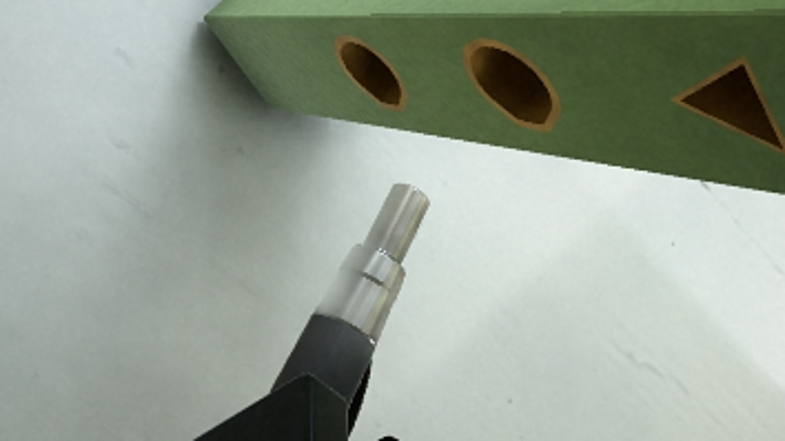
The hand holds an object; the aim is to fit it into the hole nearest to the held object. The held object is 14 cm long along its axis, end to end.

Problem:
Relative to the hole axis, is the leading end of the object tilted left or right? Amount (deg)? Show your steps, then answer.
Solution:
Leading end at (411, 193)
20 mm back along its center line: (350, 316)
If it were straight, that would be at (320, 296)
The difference has a component of 36.1 px right
At about 7.37 px/mm, that's 36.1 / 7.37 = 4.9 mm
Its rear end leans asin(4.9 / 20) = 14° that way, so its leading end points left
Answer: left, 14°
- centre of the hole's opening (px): (511, 86)
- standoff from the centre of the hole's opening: 23.5 mm
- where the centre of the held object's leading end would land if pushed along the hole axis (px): (504, 88)
